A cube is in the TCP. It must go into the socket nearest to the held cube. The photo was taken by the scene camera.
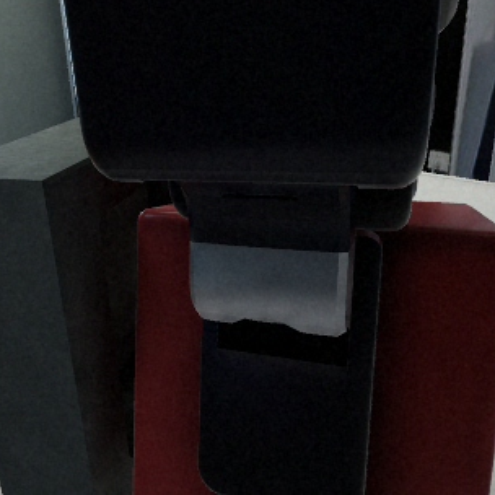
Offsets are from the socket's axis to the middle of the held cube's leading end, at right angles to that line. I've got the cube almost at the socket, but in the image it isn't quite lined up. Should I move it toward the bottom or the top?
top
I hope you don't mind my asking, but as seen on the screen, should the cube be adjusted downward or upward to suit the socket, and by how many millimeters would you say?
Upward, 6.7 mm
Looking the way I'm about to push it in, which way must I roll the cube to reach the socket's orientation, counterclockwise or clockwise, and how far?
Counterclockwise, 14.7°.
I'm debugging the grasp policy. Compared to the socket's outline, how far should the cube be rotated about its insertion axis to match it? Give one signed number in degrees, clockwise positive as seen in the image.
-14.7°
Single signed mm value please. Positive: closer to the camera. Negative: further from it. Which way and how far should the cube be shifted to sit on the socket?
-5.4
